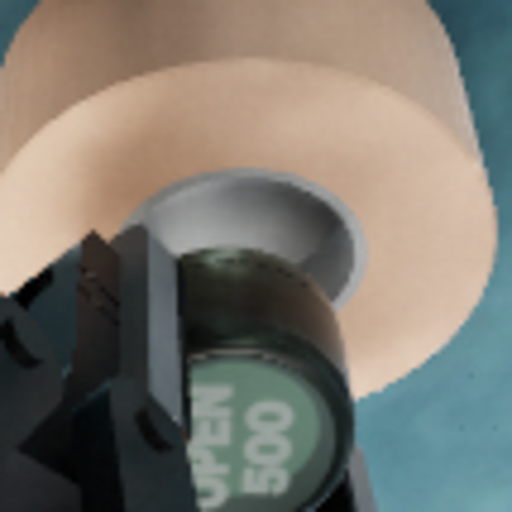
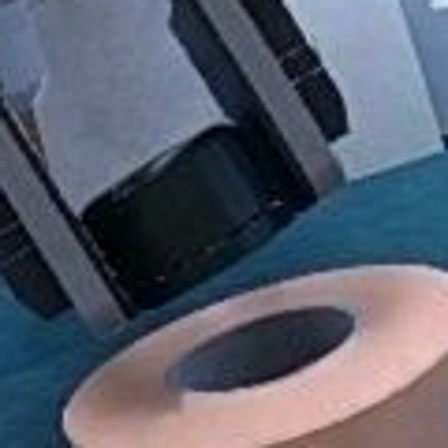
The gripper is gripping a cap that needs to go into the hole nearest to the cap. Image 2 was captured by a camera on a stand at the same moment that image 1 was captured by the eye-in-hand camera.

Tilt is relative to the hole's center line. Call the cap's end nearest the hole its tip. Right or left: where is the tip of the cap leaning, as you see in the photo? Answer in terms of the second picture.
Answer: right
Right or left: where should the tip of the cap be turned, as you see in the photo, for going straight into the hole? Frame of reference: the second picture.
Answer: left
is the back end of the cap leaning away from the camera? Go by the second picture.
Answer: yes
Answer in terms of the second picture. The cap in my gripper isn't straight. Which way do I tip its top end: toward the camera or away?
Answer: Toward the camera.
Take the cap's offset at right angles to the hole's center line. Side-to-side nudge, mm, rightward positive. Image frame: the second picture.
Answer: 3 mm
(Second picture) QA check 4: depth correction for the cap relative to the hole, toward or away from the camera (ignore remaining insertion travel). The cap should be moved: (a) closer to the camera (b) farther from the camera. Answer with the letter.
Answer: b
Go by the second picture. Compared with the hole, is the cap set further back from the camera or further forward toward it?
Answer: Further forward
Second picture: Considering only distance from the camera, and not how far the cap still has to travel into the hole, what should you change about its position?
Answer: Move it farther from the camera
